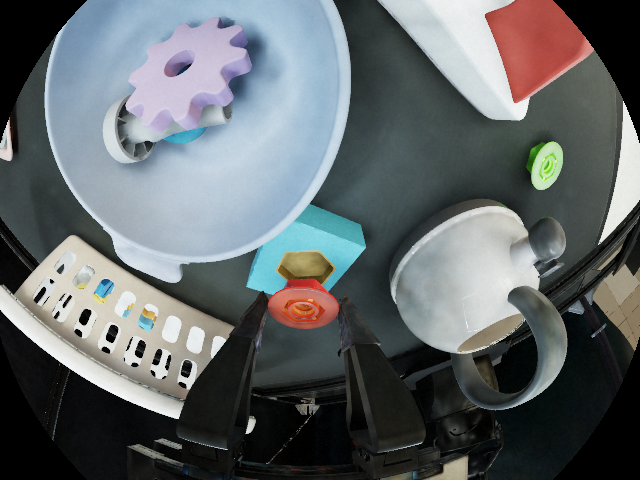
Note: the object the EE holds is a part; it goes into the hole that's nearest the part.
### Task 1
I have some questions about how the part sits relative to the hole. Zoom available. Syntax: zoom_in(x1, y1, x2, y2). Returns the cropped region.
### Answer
zoom_in(240, 220, 350, 330)
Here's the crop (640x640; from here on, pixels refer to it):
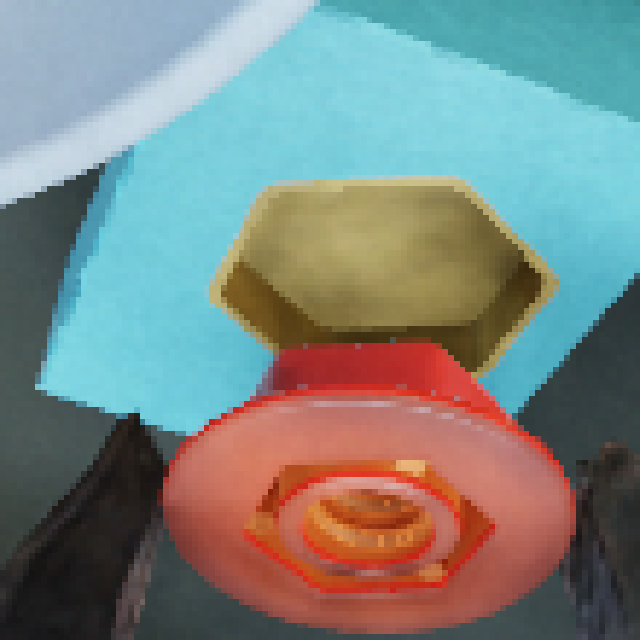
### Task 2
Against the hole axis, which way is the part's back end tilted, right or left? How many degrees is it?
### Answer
1 degree left
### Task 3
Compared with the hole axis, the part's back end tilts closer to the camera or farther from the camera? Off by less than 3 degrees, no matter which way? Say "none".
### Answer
Closer
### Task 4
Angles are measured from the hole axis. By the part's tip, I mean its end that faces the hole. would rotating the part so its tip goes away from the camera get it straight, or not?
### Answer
no
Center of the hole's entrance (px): [381, 290]
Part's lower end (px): [372, 427]
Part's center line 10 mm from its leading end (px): [368, 512]
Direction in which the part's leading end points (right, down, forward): [-0.01, -0.60, 0.80]
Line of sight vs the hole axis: 49 degrees
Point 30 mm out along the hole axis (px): [372, 542]
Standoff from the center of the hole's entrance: 17 mm
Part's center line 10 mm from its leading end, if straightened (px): [369, 517]
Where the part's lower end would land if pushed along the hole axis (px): [378, 290]
